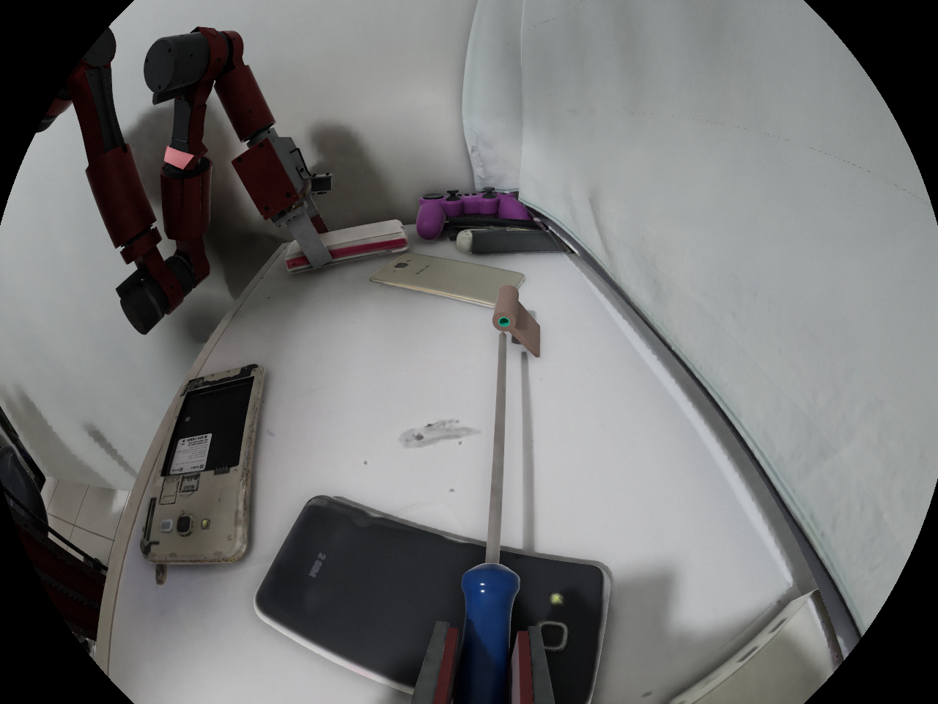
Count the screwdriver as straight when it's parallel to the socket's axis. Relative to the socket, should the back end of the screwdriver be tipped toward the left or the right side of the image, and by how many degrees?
Toward the left side, 4.5 degrees
